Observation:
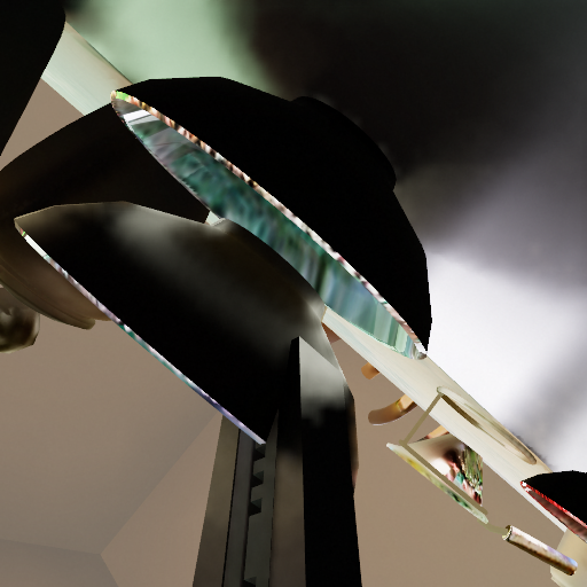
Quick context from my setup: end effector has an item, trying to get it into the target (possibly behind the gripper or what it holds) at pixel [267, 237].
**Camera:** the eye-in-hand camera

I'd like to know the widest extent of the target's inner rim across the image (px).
388 px
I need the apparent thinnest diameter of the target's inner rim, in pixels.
45 px
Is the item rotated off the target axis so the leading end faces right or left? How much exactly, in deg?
Right, 1°
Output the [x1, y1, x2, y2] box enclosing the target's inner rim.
[117, 101, 416, 354]
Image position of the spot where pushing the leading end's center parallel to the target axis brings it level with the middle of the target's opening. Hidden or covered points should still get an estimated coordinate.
(285, 249)
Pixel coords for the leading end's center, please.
(272, 265)
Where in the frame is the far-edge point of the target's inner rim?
(258, 250)
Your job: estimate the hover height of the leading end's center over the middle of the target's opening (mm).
4.3 mm
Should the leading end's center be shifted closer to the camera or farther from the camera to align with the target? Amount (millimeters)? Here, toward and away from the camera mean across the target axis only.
Unclear from this view: somewhere between 2.0 mm farther and 12.0 mm farther. A closer look or another angle would help.
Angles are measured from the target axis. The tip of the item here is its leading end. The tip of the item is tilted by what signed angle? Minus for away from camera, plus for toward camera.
-5°
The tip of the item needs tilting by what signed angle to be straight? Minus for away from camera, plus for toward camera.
+5°
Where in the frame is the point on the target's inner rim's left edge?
(121, 114)
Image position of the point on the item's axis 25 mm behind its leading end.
(193, 356)
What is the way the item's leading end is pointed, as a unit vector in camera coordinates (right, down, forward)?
[0.64, -0.75, 0.16]
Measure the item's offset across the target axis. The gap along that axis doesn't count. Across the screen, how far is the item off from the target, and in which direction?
4.7 mm to the right
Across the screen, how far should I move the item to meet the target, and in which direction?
4.7 mm to the left
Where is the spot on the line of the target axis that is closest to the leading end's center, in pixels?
(254, 252)
